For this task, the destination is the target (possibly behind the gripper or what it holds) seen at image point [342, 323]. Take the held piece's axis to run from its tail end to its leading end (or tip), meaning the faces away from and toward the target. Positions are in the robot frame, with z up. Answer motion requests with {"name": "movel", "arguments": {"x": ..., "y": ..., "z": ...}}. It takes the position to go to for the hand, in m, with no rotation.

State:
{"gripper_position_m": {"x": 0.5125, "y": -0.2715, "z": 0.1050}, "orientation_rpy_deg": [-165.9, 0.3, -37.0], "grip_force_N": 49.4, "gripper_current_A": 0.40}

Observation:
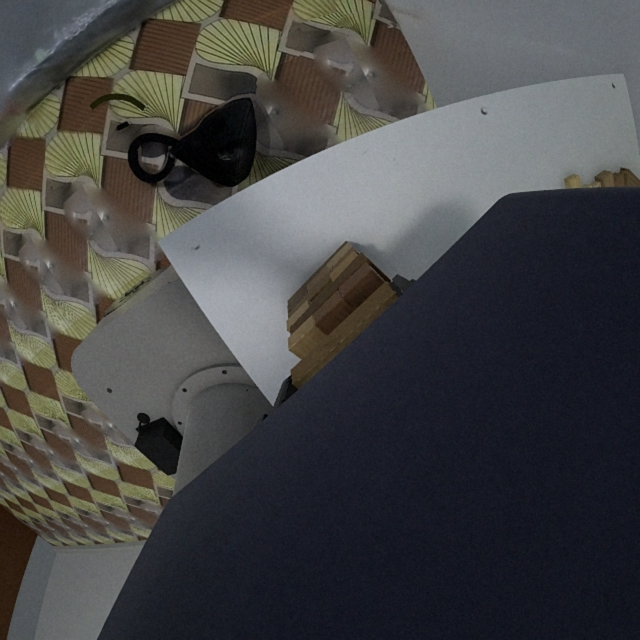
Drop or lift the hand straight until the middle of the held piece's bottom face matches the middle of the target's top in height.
{"name": "movel", "arguments": {"x": 0.5125, "y": -0.2715, "z": 0.0841}}
